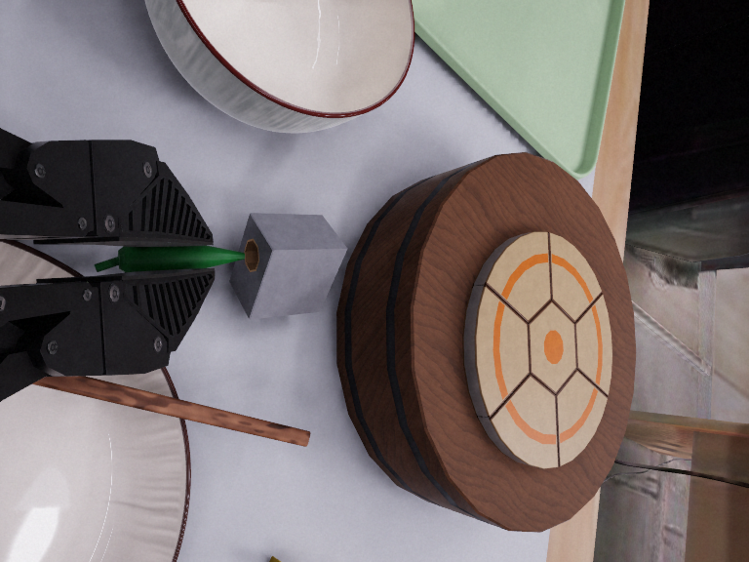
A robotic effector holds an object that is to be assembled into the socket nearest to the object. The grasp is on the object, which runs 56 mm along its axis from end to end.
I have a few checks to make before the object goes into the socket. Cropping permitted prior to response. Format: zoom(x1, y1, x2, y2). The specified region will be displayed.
zoom(140, 180, 300, 340)
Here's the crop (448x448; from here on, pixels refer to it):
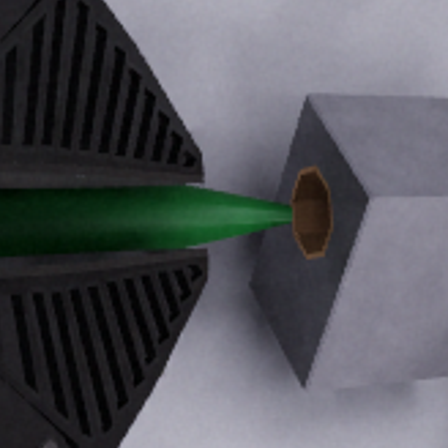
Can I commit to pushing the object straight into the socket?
Not yet. Swing the object's tail end 8 degrees toward the viewer, pivoting on its leading end. Then slide it straight in.
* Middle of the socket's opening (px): (311, 212)
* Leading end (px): (290, 213)
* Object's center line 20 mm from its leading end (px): (154, 217)
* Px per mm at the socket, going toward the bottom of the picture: 6.5
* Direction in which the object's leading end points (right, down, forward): [0.86, -0.06, 0.51]
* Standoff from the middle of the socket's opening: 3.6 mm
